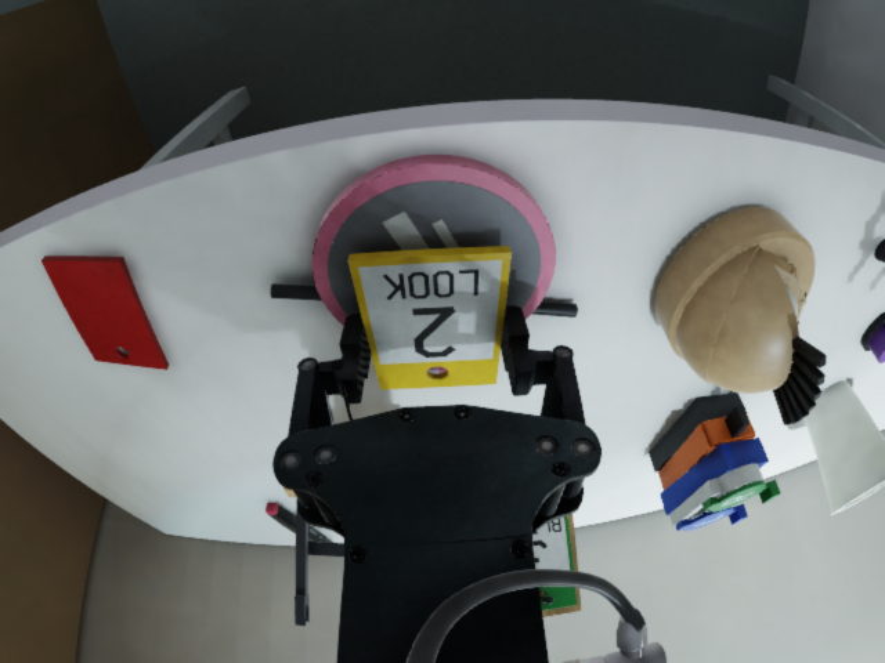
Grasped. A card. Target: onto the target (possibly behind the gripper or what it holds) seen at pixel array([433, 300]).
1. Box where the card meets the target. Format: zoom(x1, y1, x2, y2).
zoom(140, 60, 580, 500)
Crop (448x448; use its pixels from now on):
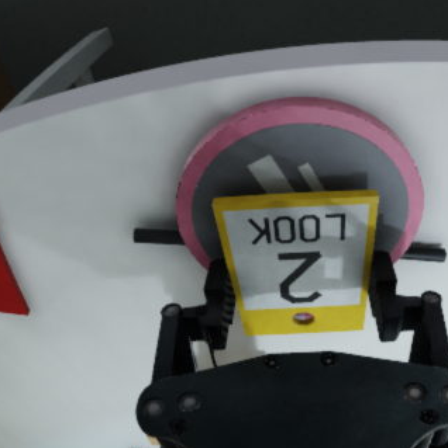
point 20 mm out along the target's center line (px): [301, 282]
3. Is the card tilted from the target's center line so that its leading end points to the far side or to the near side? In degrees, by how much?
1° to the near side
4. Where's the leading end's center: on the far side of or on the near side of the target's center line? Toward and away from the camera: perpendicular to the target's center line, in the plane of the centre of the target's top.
far side
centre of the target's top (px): [299, 244]
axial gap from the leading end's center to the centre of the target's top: 8.4 mm
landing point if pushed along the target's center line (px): [299, 255]
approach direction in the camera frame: [-0.06, -0.74, 0.67]
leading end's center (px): [300, 270]
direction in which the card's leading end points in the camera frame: [-0.04, -0.75, 0.66]
